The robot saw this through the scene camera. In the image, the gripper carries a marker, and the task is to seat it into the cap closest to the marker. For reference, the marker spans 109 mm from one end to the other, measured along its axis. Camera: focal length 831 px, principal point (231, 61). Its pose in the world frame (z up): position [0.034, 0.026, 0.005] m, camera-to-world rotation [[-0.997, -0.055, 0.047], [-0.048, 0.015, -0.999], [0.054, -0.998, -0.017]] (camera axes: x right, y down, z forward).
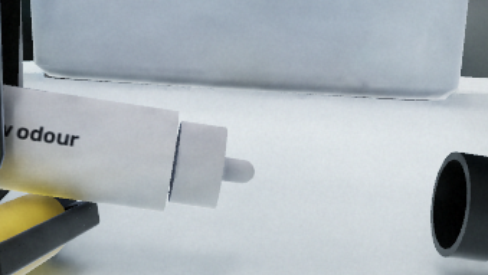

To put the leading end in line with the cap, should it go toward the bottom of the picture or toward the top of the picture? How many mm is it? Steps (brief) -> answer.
Leading end at (254, 173), cap at (449, 203)
Gap along the axis ≈ 31.2 mm
Pushed straight in, it lands at (448, 202)
Its miss has a component of 1.0 px toward the top of the picture
Scale that way ≈ 6.4 px/mm
Offset = 1.0 / 6.4 = 0.2 mm
Answer: down, 0.2 mm
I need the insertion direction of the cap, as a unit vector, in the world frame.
[-0.99, -0.13, -0.11]
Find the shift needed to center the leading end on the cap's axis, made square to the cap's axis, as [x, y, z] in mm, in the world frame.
[-0.1, 0.5, -0.1]
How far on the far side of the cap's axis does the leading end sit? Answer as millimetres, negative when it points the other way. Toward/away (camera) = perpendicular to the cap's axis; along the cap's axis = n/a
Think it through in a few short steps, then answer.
Leading end at (254, 173), cap at (449, 203)
Gap along the axis ≈ 31.2 mm
Pushed straight in, it lands at (448, 202)
Its miss has a component of 1.2 px further from the camera
Scale that way ≈ 2.32 px/mm
Offset = 1.2 / 2.32 = 0.5 mm
Answer: 0.5
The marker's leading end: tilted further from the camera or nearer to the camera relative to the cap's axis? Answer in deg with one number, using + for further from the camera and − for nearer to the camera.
1
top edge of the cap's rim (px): (454, 159)
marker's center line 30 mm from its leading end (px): (60, 144)
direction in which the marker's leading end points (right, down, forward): [0.98, 0.16, 0.10]
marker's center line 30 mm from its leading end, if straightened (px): (60, 144)
